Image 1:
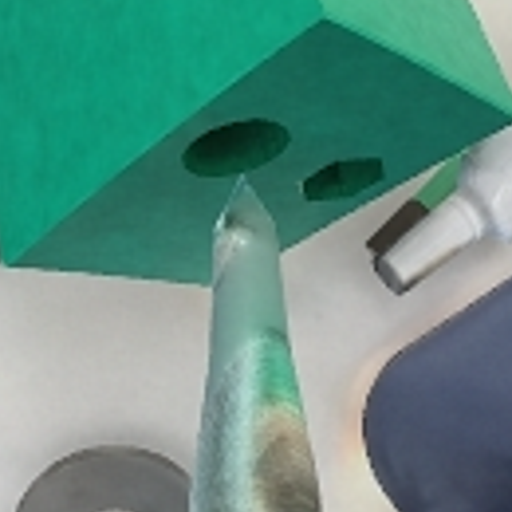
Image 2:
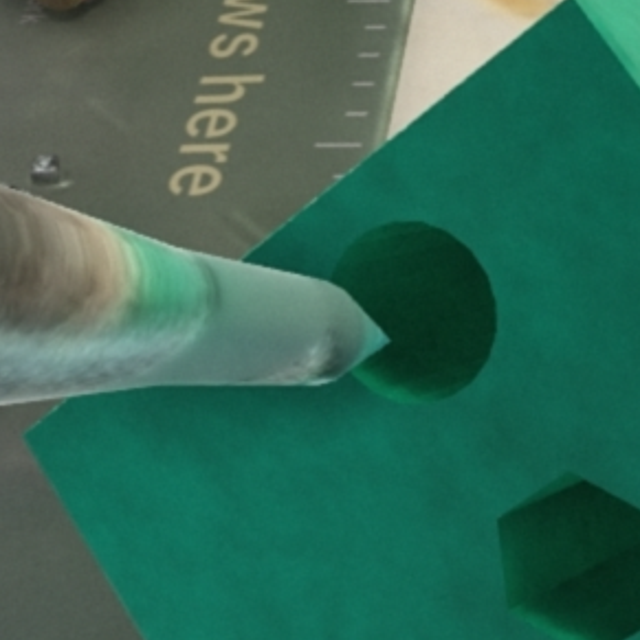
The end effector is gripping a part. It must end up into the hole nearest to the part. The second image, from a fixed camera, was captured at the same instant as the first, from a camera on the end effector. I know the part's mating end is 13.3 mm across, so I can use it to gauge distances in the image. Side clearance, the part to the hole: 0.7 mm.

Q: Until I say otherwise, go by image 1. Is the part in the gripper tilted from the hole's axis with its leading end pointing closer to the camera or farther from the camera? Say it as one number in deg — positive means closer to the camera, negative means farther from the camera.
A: -10
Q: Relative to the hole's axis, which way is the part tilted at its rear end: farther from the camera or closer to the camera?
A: closer
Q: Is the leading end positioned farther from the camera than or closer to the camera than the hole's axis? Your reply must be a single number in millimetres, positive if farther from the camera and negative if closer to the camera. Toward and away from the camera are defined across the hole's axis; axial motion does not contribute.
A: 1.9
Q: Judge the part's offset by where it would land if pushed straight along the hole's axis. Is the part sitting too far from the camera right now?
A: Yes
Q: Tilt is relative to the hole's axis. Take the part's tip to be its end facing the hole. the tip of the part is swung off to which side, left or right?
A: right
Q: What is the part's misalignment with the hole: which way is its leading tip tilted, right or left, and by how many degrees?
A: Right, 11 degrees
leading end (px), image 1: [242, 174]
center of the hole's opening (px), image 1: [236, 149]
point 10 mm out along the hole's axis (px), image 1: [256, 214]
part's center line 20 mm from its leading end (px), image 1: [248, 304]
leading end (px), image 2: [391, 340]
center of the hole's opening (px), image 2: [409, 312]
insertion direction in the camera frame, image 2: [0.61, -0.07, 0.79]
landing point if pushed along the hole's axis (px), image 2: [407, 336]
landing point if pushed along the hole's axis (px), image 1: [236, 156]
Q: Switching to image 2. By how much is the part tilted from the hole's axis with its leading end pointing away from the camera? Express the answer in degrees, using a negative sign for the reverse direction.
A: -8
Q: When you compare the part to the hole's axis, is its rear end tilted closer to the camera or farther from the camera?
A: farther
